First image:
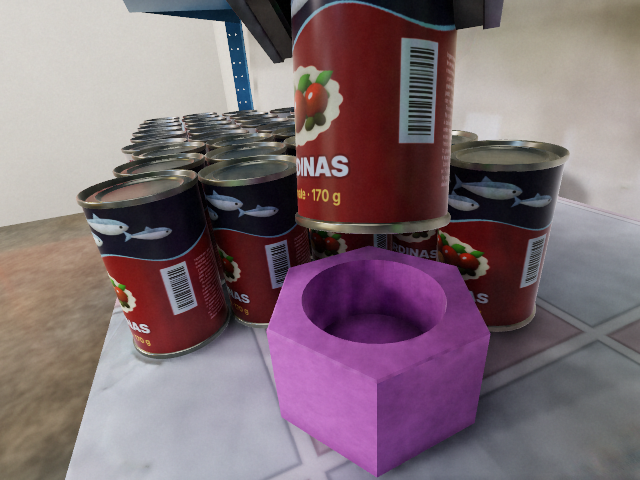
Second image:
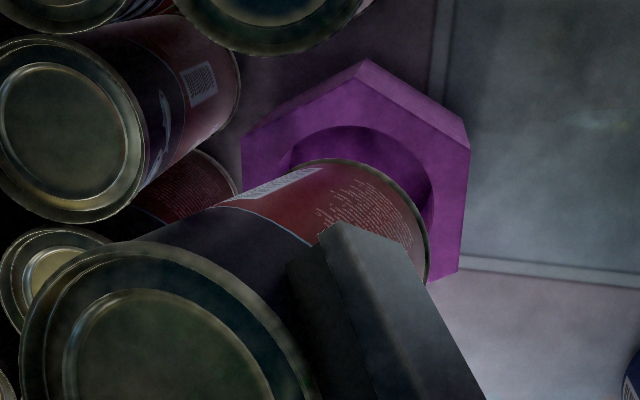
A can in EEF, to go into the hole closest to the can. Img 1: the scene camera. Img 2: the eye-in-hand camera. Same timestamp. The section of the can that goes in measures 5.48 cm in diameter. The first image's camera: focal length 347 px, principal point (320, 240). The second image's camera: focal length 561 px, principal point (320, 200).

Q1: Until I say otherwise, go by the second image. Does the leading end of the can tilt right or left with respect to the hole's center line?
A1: right
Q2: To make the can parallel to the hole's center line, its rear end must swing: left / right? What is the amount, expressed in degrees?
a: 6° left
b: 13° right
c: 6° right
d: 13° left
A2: b
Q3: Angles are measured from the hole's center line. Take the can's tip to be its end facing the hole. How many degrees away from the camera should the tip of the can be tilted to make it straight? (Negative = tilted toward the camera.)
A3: -5°
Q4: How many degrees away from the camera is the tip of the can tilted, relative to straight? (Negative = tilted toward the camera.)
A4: 5°
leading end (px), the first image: (370, 219)
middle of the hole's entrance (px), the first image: (371, 294)
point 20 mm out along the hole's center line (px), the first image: (371, 250)
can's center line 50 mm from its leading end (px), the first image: (371, 72)
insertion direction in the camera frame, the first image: [0.07, 0.90, 0.43]
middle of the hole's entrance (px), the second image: (350, 206)
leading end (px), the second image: (337, 249)
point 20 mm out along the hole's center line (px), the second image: (342, 230)
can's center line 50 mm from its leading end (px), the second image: (263, 318)
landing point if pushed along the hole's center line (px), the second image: (350, 207)
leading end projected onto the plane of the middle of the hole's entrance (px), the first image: (371, 294)
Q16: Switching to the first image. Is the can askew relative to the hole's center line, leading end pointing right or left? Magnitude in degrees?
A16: left, 1°
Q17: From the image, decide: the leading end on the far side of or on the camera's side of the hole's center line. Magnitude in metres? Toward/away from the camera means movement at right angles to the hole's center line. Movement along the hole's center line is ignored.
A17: 0.000 m
